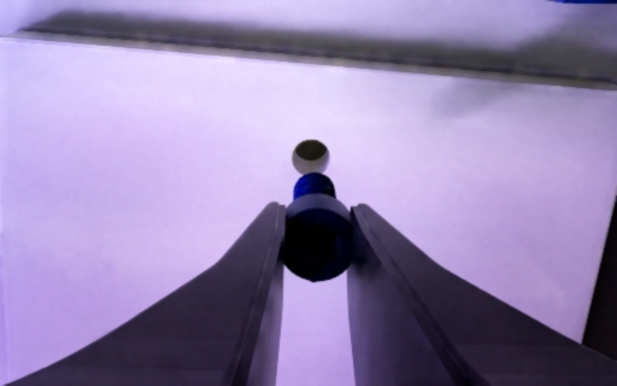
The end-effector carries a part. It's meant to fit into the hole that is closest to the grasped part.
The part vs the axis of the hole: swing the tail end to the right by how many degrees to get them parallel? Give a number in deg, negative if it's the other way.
+1
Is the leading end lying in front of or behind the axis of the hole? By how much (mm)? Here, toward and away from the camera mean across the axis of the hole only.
1.6 mm in front
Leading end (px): [314, 191]
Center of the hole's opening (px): [311, 158]
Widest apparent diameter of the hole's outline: 38 px
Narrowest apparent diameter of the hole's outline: 36 px
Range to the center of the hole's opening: 16.8 cm
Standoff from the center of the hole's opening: 30.5 mm
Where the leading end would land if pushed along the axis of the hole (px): [311, 151]
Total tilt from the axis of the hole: 1°
